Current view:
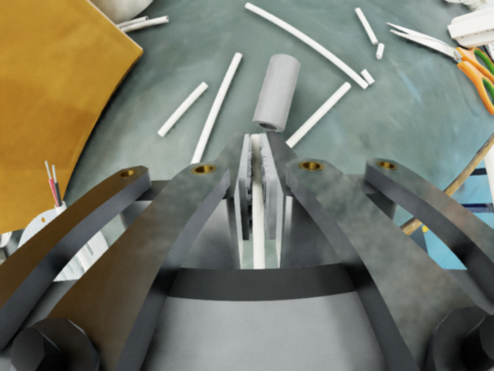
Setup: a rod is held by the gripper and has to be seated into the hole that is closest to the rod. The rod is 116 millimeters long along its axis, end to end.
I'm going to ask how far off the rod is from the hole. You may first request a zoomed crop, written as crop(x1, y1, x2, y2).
crop(210, 110, 310, 210)
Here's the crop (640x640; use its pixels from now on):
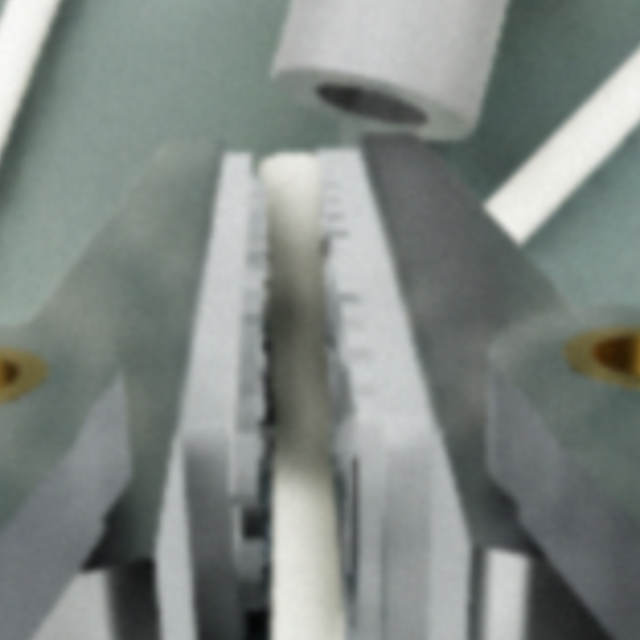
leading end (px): [292, 164]
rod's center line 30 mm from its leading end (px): [304, 539]
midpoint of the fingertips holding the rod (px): [297, 290]
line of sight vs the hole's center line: 76 deg
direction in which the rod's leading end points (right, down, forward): [-0.03, -0.99, 0.11]
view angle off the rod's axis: 70 deg
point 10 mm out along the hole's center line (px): [340, 220]
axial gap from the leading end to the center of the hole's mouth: 7 mm

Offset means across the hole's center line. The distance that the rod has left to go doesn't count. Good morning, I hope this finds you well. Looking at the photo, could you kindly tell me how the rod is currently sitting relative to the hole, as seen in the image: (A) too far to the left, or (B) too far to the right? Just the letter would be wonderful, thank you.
A

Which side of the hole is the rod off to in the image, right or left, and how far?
Left, 5 mm

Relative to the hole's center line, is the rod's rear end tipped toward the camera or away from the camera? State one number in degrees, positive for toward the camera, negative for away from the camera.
10

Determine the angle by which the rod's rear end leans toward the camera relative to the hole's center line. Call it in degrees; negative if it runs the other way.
10

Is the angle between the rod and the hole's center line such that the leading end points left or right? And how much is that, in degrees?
left, 17 deg

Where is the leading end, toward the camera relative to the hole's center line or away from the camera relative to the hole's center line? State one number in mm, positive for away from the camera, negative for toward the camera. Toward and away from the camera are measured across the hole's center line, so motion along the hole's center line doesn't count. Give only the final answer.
-2

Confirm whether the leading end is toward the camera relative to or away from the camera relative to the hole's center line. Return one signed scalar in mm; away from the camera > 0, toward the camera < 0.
-2
